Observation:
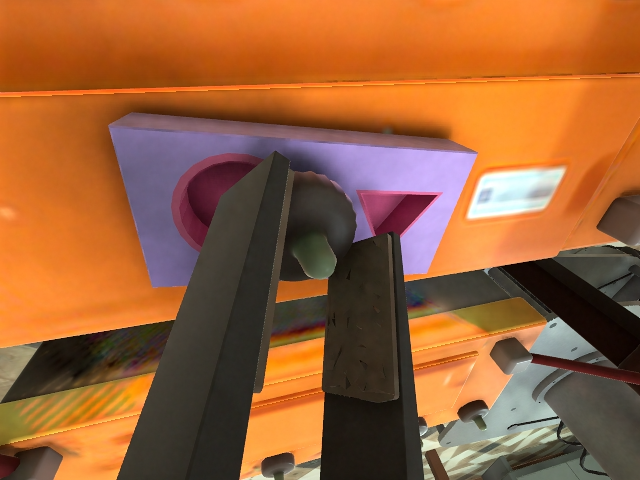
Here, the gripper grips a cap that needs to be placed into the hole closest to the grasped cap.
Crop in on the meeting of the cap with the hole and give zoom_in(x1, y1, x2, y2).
zoom_in(110, 60, 490, 440)
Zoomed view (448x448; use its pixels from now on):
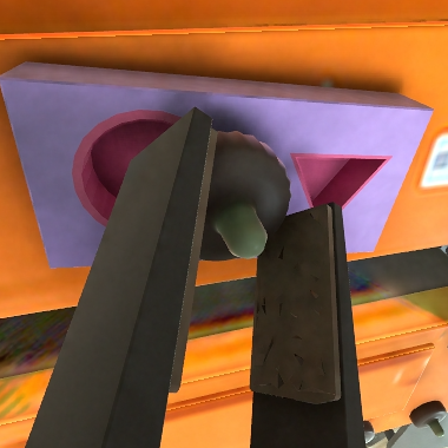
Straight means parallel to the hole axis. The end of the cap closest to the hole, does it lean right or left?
It leans left.
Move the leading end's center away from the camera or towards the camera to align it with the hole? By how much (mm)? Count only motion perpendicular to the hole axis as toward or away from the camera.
away, 1.2 mm
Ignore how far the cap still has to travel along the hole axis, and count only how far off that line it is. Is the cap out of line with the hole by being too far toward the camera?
Yes
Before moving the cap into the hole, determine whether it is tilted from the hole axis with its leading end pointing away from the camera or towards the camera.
towards
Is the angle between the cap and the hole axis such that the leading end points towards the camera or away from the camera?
towards
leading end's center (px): (220, 191)
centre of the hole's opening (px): (153, 182)
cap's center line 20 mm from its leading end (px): (245, 236)
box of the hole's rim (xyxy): [81, 118, 217, 234]
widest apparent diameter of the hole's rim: 136 px
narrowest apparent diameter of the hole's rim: 115 px
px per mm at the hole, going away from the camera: 3.0
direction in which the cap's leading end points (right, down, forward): [-0.35, -0.55, 0.76]
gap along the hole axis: 11.4 mm
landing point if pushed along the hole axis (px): (214, 172)
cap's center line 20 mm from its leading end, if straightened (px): (233, 236)
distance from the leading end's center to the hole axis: 18.4 mm
